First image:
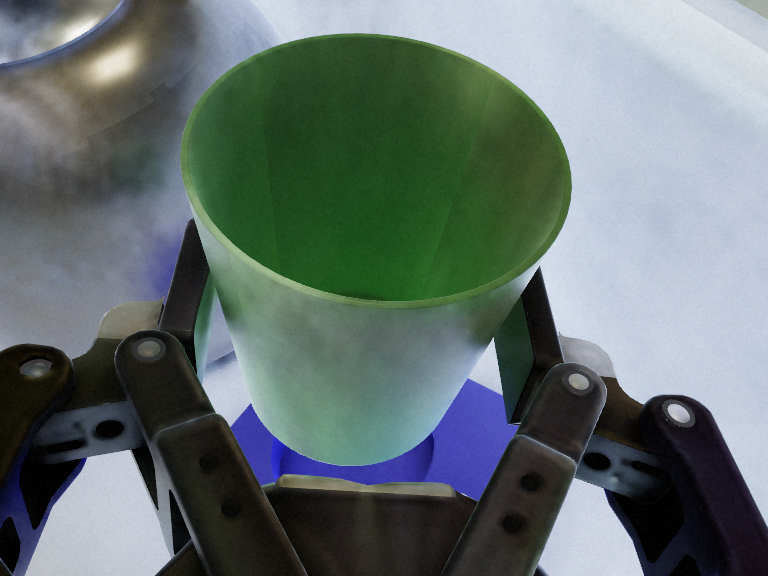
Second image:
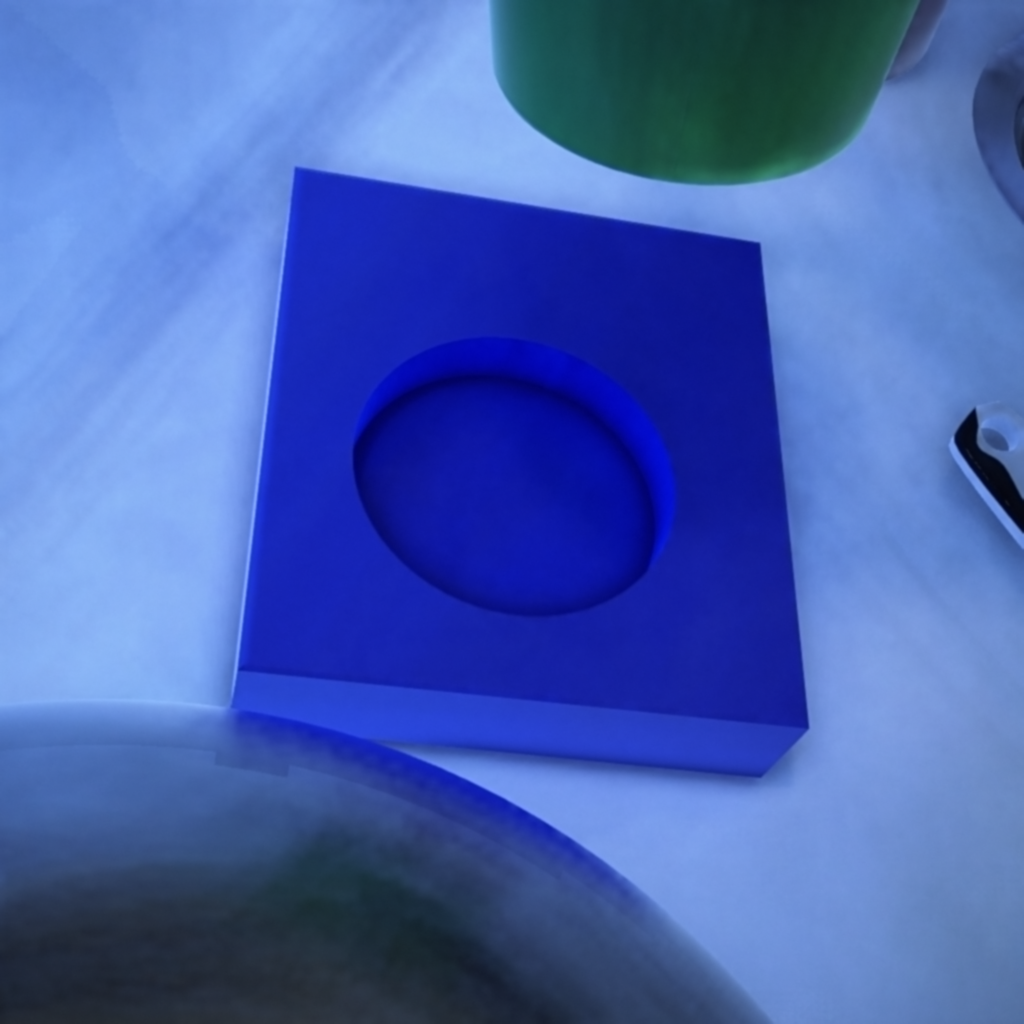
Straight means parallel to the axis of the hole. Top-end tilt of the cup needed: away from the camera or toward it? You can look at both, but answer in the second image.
The top end needs tilting 9.2° toward the camera.

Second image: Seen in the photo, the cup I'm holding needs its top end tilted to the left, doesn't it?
No

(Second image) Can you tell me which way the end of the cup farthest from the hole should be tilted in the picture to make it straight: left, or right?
Right

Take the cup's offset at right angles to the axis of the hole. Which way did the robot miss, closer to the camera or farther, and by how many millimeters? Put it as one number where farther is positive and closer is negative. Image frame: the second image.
+23 mm
